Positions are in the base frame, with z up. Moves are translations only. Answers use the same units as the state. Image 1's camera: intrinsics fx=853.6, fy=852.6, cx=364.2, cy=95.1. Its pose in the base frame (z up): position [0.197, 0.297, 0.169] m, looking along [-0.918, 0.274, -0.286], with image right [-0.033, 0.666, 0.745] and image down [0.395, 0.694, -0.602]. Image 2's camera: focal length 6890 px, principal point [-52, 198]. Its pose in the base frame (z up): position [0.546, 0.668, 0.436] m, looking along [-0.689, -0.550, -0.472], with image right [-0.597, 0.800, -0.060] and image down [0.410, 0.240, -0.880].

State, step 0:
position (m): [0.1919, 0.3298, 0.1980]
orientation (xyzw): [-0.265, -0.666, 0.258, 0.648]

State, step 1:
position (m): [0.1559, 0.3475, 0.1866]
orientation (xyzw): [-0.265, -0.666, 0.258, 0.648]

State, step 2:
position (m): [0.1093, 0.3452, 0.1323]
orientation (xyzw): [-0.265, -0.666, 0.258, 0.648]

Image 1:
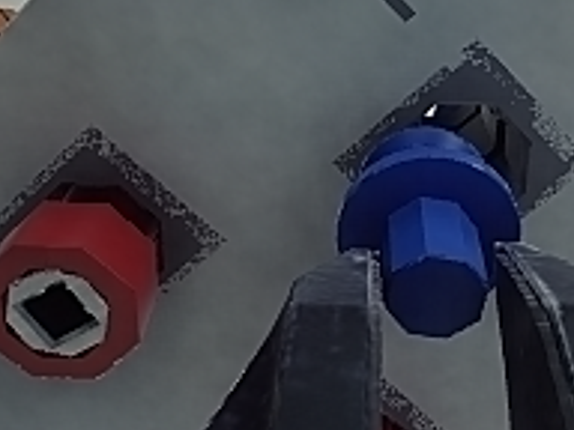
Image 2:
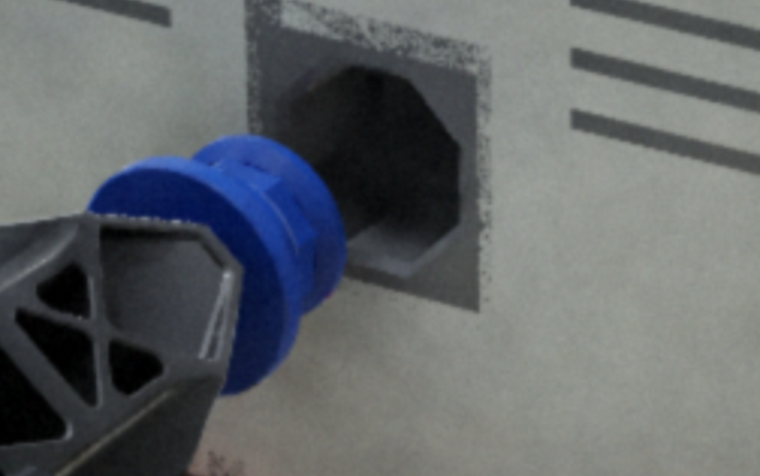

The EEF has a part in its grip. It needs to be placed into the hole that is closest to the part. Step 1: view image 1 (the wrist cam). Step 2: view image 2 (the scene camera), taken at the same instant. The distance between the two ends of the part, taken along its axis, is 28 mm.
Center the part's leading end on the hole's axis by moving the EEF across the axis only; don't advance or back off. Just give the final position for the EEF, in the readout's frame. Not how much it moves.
[0.1091, 0.3504, 0.1359]

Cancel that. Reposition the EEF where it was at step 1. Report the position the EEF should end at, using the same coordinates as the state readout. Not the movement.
[0.1559, 0.3475, 0.1866]
